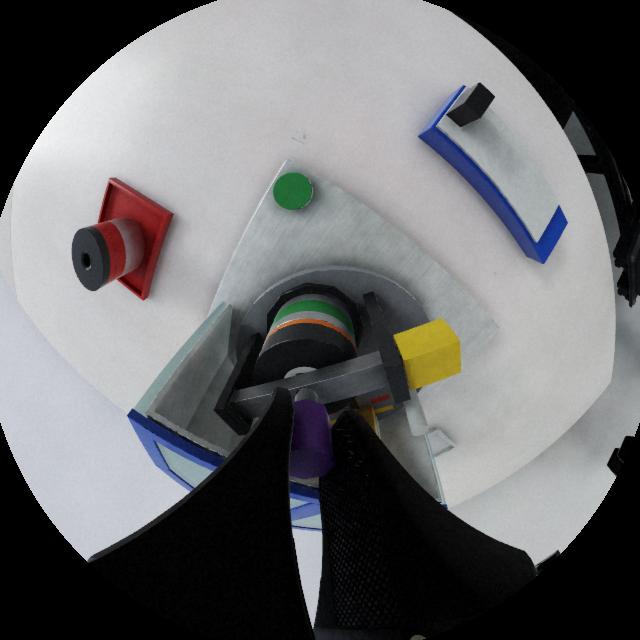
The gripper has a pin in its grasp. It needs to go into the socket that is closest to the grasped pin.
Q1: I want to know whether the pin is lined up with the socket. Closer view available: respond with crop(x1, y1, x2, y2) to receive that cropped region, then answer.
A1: crop(210, 330, 350, 470)
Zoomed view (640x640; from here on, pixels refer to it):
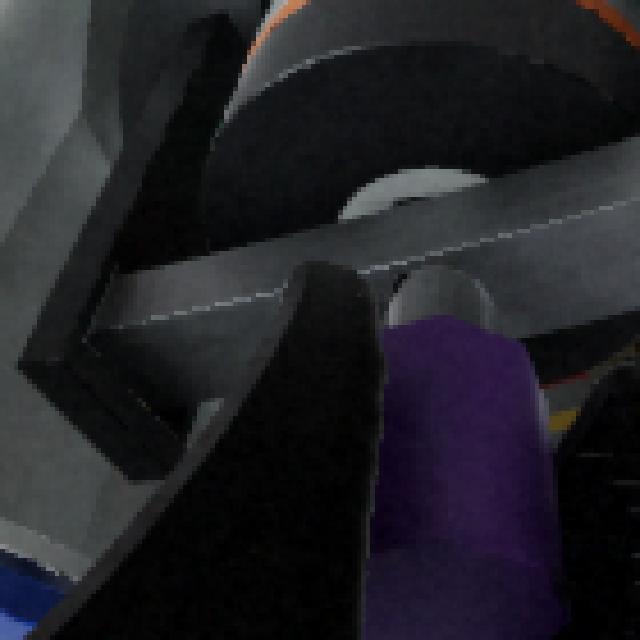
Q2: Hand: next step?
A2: Swing the pin's rear end 4° to the left and 10° further from the camera, pivoting on its leading end. Move the pin 7 mm further from the camera. Then guide it straight in.
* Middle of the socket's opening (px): (436, 310)
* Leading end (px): (438, 288)
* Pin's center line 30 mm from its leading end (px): (436, 549)
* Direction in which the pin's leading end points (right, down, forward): [-0.04, -0.33, 0.94]
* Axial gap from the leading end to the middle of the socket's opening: 4 mm
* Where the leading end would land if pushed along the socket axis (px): (442, 259)
